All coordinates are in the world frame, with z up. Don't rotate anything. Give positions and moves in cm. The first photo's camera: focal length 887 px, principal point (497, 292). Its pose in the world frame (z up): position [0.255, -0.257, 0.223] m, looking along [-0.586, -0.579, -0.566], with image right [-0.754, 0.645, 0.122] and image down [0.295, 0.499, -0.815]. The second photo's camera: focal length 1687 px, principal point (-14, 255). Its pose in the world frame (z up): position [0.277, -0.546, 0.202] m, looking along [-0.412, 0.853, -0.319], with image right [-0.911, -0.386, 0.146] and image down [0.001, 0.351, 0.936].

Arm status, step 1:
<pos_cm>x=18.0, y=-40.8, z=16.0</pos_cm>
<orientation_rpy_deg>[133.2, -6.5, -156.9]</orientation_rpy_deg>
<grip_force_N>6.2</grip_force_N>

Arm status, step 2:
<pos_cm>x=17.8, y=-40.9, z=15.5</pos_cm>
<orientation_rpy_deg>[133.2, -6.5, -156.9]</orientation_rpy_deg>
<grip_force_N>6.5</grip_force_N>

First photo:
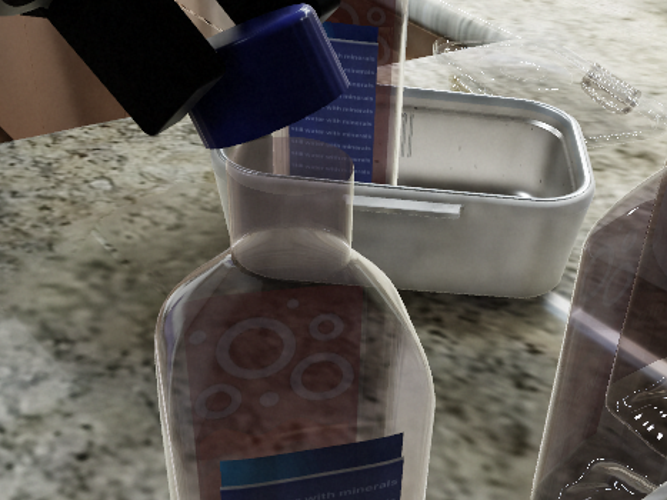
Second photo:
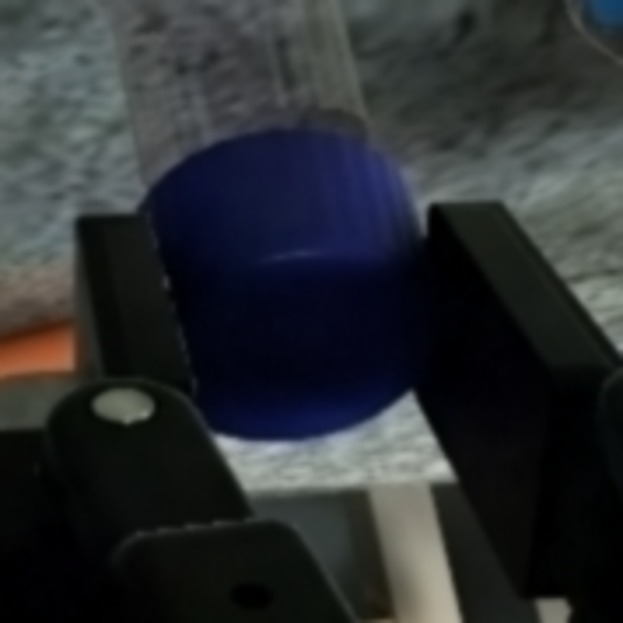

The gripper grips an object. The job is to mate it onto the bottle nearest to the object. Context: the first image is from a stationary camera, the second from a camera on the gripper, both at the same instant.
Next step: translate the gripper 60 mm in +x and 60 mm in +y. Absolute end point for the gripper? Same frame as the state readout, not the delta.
x=23.8, y=-34.9, z=15.5
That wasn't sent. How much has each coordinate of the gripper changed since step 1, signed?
x=-0.2, y=-0.1, z=-0.5
